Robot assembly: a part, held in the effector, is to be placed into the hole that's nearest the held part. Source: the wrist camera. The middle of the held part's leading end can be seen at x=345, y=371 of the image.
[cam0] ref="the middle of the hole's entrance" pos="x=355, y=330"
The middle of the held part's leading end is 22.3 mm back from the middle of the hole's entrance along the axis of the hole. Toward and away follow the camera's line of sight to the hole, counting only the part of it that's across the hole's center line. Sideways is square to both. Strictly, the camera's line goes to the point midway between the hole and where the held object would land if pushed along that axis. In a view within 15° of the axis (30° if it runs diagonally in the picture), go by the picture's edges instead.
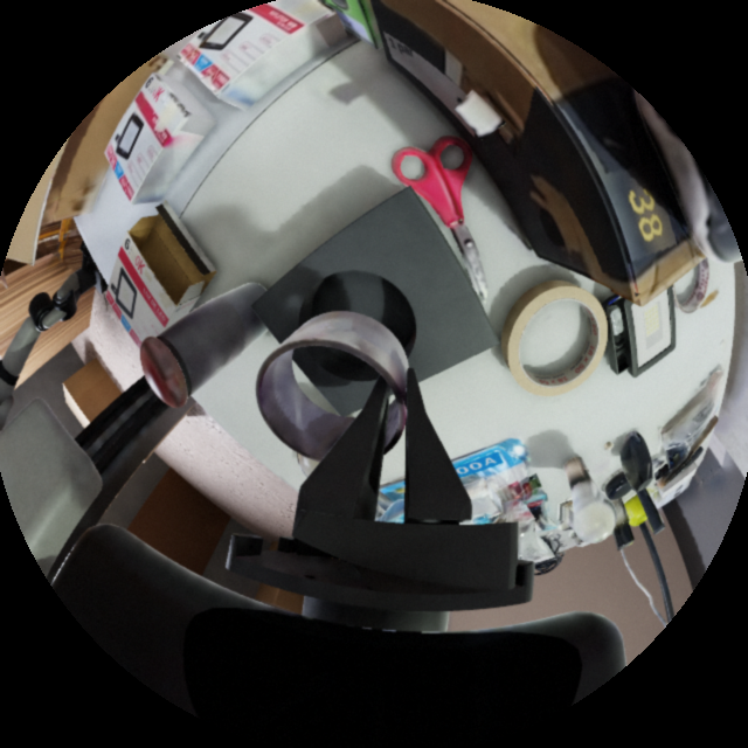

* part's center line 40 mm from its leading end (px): x=328, y=409
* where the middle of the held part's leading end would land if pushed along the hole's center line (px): x=352, y=355
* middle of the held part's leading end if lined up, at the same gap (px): x=347, y=344
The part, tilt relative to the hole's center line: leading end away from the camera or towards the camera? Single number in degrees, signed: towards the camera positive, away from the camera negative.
-2
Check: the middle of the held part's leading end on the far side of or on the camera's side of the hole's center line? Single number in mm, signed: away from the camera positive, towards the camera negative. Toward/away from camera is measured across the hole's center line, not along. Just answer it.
18.3
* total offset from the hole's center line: 19.4 mm
